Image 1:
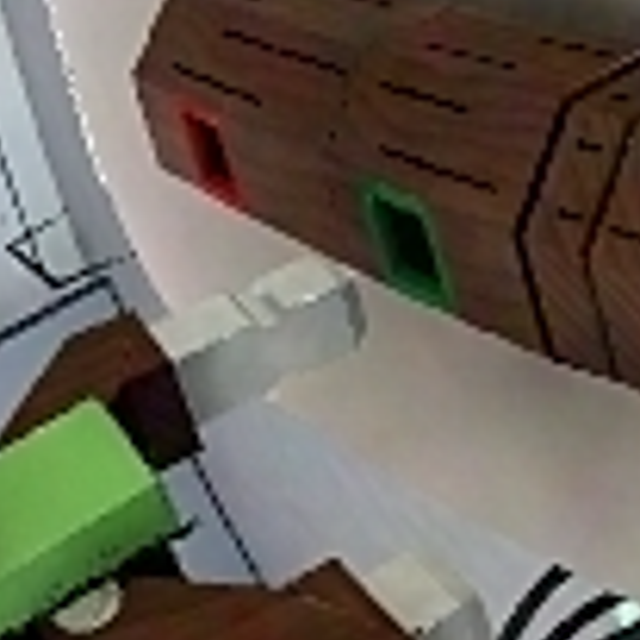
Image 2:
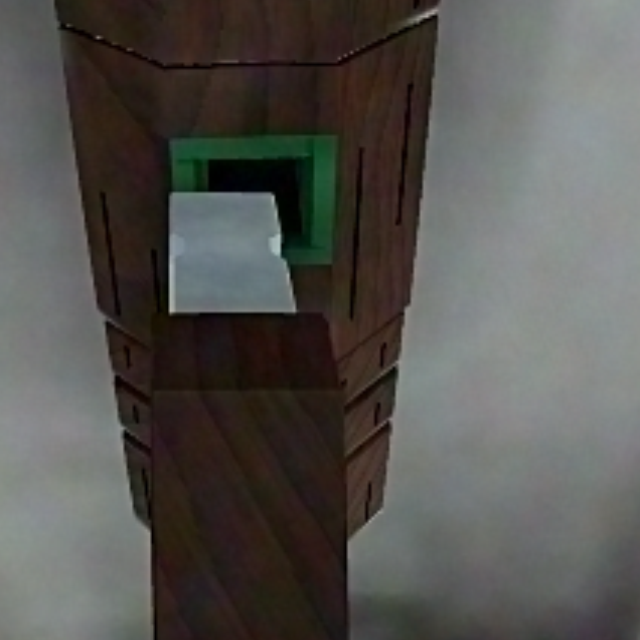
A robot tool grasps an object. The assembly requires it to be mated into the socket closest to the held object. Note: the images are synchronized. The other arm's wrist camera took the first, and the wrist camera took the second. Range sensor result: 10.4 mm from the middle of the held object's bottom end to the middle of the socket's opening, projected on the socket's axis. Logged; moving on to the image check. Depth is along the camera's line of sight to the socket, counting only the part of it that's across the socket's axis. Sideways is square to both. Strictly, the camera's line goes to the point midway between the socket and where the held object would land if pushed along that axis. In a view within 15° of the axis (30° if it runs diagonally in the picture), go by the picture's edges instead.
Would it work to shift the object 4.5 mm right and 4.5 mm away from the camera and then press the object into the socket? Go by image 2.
Not yet. Swing the object's rear end 2° left and 8° away from the camera, pivoting on its leading end. Twist it 4° counterclockwise, as seen from its rear end. Then make that move, and guide it straight in.
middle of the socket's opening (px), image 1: [406, 247]
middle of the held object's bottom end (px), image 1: [350, 294]
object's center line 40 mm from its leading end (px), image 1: [133, 394]
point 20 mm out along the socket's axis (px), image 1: [310, 304]
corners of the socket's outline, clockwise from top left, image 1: [370, 197], [420, 217], [443, 297], [393, 274]
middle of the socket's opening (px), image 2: [254, 204]
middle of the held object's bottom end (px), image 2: [219, 223]
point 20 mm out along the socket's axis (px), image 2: [260, 300]
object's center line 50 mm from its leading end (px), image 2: [246, 503]
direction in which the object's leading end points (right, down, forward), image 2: [-0.08, -0.68, 0.73]
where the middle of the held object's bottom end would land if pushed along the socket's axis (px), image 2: [218, 177]
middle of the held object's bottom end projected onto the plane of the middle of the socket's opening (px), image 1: [398, 265]
